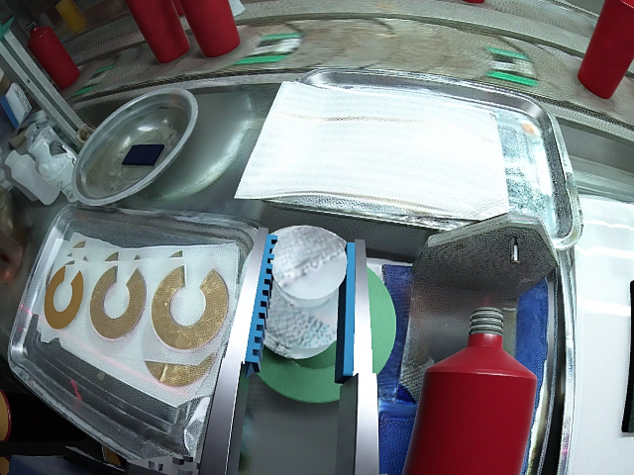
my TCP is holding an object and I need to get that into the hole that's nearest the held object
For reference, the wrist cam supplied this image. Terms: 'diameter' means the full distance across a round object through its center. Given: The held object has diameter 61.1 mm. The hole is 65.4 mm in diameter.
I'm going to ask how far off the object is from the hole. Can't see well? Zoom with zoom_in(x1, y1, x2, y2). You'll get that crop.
zoom_in(90, 140, 420, 470)
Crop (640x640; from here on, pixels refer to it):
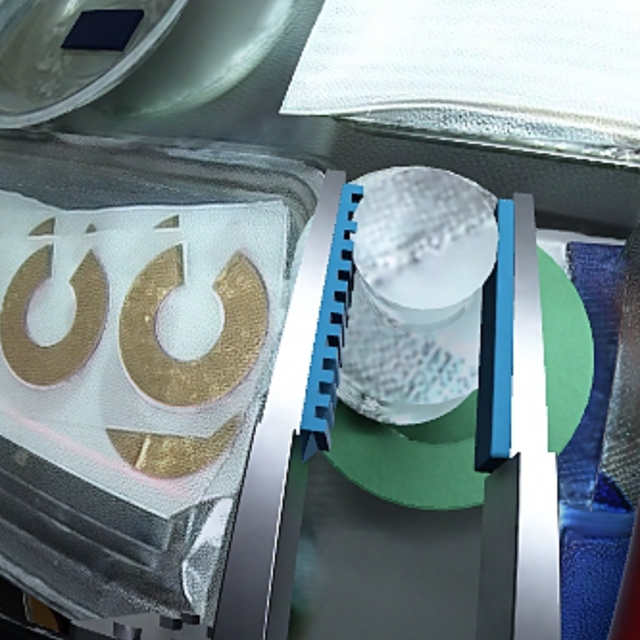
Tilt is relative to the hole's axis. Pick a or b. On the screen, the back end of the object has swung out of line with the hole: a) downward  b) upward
a
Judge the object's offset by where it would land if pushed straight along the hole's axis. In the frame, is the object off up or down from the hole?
up
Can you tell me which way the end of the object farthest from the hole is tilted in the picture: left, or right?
Right
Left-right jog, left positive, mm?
-10 mm
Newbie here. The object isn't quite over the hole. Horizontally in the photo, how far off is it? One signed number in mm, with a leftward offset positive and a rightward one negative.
+10 mm
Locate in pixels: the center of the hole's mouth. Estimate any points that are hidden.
(438, 355)
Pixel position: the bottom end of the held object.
(402, 337)
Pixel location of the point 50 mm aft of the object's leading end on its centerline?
(409, 307)
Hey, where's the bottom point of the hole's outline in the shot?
(437, 444)
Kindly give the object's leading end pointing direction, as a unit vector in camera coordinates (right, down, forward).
[-0.09, 0.39, 0.91]
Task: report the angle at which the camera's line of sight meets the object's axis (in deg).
9.6°
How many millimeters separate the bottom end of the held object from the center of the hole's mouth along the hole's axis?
Unclear from nearly end-on: about 6 to 30 mm. A side view would help.
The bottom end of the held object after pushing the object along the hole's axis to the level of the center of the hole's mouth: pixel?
(410, 346)
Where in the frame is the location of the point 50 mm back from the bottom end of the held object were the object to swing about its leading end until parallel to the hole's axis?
(367, 296)
